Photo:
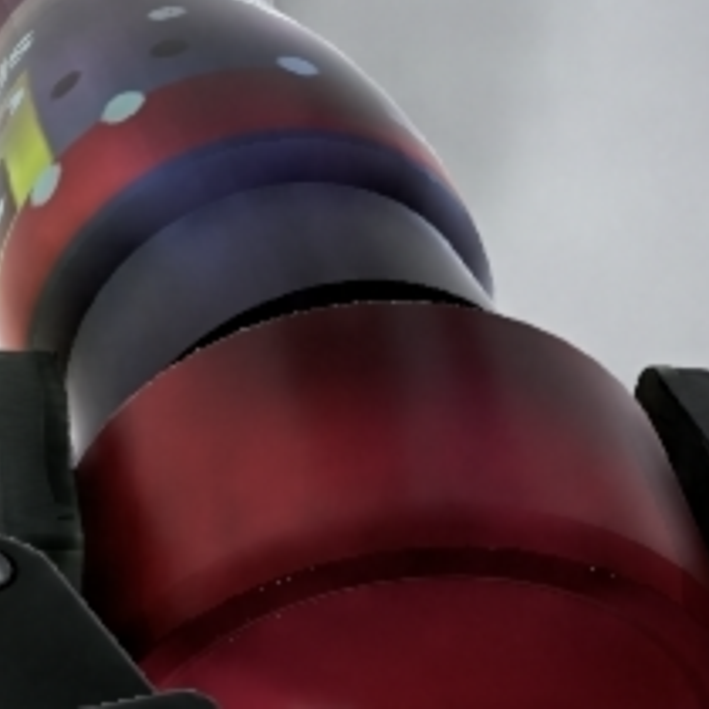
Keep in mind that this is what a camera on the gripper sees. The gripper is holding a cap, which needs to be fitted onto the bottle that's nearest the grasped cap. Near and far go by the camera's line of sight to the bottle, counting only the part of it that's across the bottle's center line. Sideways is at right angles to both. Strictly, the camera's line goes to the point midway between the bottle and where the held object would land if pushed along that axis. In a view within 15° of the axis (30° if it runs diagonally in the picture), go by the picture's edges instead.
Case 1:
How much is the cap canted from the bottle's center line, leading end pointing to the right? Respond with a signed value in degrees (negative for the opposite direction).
11
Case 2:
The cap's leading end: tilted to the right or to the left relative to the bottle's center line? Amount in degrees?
11° right
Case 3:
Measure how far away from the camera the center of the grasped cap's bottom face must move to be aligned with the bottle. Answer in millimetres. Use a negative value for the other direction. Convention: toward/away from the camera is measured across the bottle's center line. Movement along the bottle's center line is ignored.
0.9
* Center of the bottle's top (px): (329, 480)
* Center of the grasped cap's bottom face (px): (357, 543)
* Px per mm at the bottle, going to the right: 11.2
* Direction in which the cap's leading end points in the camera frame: [0.02, -0.54, 0.84]
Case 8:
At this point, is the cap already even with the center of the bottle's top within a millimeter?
No
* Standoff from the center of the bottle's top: 9.8 mm
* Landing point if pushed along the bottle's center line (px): (322, 475)
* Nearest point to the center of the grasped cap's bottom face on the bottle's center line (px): (364, 548)
